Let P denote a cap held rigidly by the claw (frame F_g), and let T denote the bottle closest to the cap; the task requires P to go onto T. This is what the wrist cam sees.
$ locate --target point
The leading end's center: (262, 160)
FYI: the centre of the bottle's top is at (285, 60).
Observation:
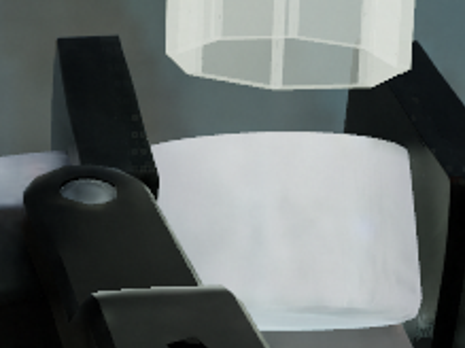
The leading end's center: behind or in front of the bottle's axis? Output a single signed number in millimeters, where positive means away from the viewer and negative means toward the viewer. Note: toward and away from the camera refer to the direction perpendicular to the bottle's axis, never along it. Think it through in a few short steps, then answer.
Leading end at (262, 160), bottle at (285, 60)
Gap along the axis ≈ 11.3 mm
Pushed straight on, it lands at (267, 58)
Its miss has a component of 1.3 px away from the viewer
Scale that way ≈ 2.19 px/mm
Offset = 1.3 / 2.19 = 0.6 mm
Answer: 0.6

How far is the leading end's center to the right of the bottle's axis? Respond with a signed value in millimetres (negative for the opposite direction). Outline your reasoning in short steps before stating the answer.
Leading end at (262, 160), bottle at (285, 60)
Gap along the axis ≈ 11.3 mm
Pushed straight on, it lands at (267, 58)
Its miss has a component of 18.1 px to the left
Scale that way ≈ 9.7 px/mm
Offset = 18.1 / 9.7 = 1.9 mm
Answer: -1.9

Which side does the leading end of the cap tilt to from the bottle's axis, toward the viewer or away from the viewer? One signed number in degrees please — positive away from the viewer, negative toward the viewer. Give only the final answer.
28

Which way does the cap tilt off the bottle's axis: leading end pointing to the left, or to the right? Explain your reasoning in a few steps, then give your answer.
Leading end at (262, 160)
10 mm back along its center line: (267, 254)
If it were straight, that would be at (258, 248)
The difference has a component of 9.3 px to the right
At about 9.56 px/mm, that's 9.3 / 9.56 = 1.0 mm
Its back end leans asin(1.0 / 10) = 6° that way, so its leading end points to the left
Answer: left

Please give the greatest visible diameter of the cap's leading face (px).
289 px

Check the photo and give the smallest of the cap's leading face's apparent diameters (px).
52 px

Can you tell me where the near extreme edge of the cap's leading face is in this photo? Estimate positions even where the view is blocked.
(254, 132)

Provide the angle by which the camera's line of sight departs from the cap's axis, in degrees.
80 degrees

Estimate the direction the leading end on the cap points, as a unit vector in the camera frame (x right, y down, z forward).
[0.01, -0.96, 0.29]

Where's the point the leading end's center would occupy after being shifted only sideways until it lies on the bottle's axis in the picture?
(280, 163)
